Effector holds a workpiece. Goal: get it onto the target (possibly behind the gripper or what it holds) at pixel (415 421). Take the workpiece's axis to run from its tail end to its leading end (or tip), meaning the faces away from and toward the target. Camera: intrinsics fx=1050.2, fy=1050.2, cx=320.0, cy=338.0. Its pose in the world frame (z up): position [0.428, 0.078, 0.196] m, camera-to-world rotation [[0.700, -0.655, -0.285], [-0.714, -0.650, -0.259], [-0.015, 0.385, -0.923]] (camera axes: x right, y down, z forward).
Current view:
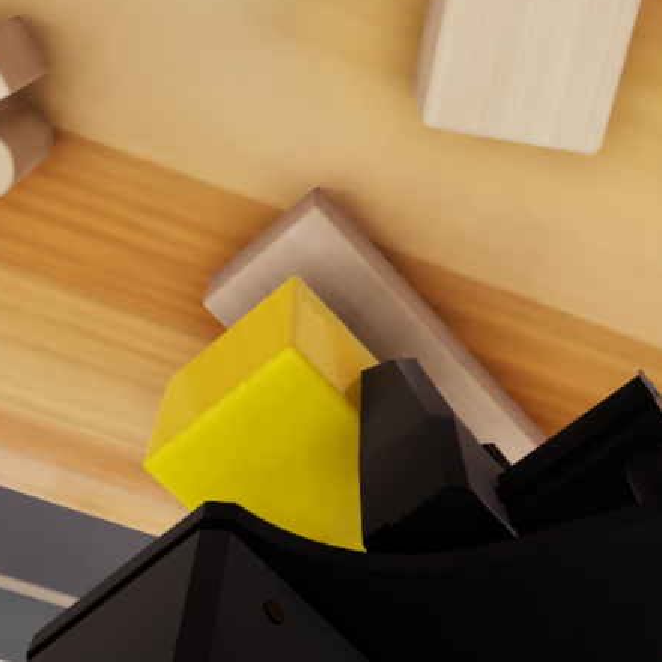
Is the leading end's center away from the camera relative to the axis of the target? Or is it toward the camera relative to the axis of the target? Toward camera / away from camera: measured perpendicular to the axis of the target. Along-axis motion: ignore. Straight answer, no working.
toward

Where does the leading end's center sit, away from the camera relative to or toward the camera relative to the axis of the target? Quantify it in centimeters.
toward, 0.4 cm

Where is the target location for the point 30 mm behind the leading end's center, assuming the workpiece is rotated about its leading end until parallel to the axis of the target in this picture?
(351, 543)

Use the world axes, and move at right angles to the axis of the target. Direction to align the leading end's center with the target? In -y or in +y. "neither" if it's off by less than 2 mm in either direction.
-y

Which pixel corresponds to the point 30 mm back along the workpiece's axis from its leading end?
(353, 544)

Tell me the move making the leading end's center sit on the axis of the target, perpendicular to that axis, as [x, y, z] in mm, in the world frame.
[7.0, -11.1, 0.0]

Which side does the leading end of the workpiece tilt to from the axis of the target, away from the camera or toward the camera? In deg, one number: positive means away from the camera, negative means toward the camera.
-1

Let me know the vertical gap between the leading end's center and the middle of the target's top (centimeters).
1.6 cm

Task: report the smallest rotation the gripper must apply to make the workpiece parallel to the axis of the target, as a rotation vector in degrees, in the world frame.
[-1, 0, 0]

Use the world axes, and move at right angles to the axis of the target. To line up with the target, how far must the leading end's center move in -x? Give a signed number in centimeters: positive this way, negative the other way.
-0.7

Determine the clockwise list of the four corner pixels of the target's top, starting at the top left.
(198, 304), (317, 202), (614, 529), (498, 608)

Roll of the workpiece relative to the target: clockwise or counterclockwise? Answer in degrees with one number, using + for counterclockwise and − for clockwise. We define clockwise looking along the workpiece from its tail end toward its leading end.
0

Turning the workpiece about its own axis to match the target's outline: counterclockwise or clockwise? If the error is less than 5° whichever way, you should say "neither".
neither

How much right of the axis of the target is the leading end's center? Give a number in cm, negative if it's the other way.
-1.2

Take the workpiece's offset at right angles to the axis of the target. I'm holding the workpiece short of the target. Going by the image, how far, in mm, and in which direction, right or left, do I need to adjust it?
12 mm, right

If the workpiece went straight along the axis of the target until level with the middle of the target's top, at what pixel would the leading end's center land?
(348, 407)

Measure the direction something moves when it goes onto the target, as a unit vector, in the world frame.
[0.00, 0.00, -1.00]

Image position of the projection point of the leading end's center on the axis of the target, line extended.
(421, 462)
